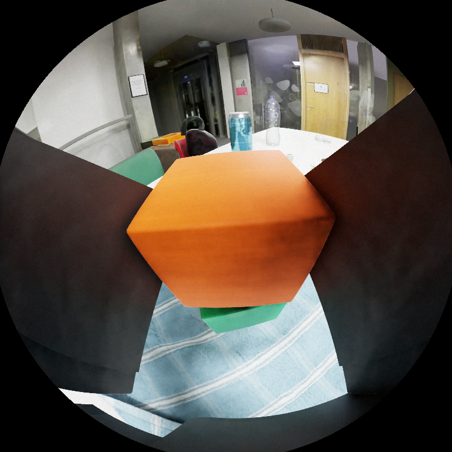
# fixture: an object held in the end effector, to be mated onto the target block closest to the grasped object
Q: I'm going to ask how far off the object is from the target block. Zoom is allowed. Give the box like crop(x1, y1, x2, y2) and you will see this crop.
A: crop(60, 120, 340, 400)
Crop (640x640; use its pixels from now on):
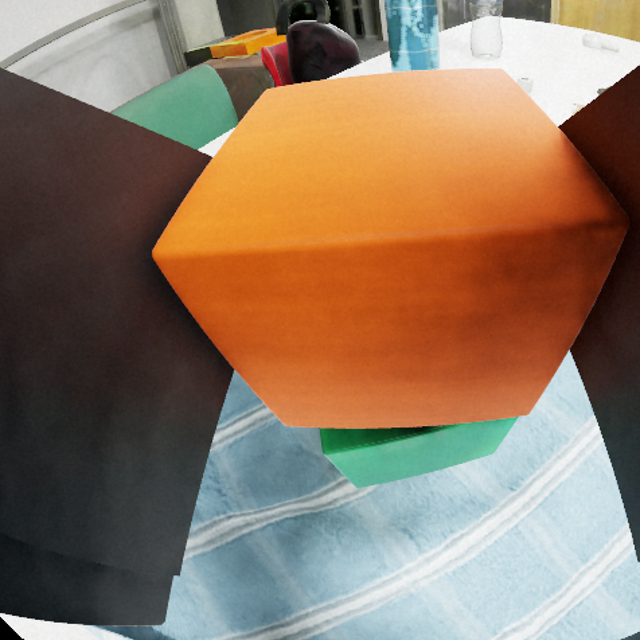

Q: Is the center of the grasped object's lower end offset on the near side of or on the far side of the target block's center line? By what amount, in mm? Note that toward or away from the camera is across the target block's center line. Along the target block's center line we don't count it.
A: 2.1 mm to the near side

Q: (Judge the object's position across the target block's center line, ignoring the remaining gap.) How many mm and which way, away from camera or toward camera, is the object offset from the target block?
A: 2.1 mm toward the camera.

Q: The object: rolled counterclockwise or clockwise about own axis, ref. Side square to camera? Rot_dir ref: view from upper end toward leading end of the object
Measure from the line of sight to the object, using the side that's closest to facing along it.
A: clockwise

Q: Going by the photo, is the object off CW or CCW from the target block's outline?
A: It's off 12° CW.

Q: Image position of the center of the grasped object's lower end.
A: (403, 325)

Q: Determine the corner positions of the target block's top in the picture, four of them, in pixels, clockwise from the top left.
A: (303, 292), (462, 257), (532, 400), (320, 455)

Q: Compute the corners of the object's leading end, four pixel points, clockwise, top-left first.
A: (312, 256), (488, 245), (530, 416), (283, 427)

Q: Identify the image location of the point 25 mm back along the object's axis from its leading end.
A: (395, 247)

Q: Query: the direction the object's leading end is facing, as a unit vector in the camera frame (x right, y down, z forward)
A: [0.10, 0.73, 0.67]

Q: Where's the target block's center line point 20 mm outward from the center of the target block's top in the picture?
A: (399, 295)

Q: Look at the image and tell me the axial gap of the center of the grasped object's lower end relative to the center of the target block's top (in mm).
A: 11.1

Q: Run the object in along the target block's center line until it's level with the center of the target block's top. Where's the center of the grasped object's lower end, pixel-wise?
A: (405, 350)

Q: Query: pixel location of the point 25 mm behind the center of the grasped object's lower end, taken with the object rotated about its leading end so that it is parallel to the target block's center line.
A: (395, 247)
